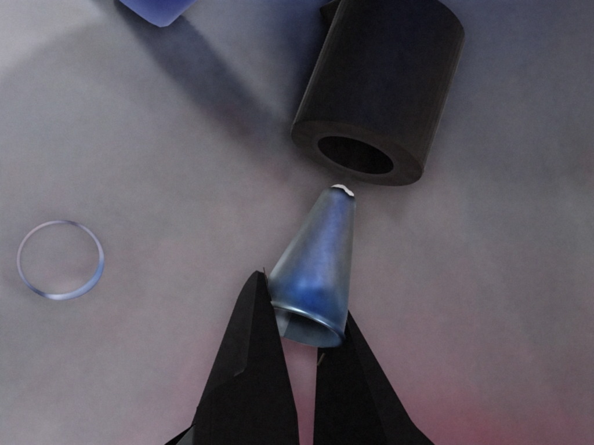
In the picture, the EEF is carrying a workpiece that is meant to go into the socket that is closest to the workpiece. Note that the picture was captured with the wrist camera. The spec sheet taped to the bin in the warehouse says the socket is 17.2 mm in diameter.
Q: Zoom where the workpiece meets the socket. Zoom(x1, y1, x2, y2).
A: zoom(170, 0, 520, 350)
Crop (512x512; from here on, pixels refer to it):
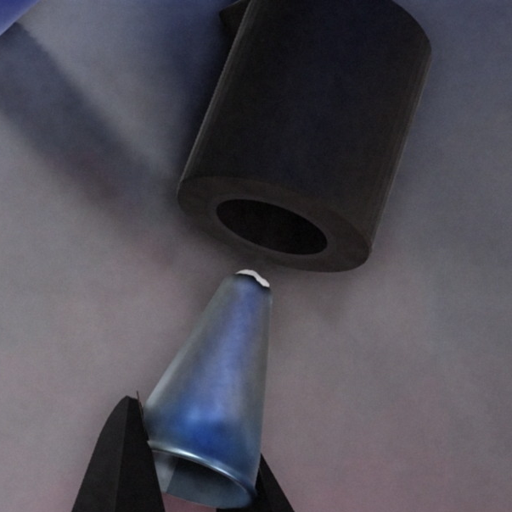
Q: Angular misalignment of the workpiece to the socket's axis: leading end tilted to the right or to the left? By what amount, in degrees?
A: Left, 0.8°
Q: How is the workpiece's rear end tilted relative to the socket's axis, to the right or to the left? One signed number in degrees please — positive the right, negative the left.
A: +0.8
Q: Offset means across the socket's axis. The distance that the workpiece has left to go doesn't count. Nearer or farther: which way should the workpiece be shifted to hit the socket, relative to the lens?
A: Farther
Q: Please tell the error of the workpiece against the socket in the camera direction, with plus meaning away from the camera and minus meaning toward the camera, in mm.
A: -5.8 mm
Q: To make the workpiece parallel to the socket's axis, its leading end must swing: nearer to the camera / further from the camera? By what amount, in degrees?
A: Nearer, 12.5°
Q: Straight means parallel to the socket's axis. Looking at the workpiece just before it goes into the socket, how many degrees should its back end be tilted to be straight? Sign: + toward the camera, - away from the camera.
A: -12.5°
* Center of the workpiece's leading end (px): (252, 276)
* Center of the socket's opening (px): (271, 228)
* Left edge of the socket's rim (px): (216, 209)
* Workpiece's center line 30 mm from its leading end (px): (185, 475)
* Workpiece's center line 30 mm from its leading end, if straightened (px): (179, 482)
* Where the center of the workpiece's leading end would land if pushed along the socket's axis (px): (274, 213)
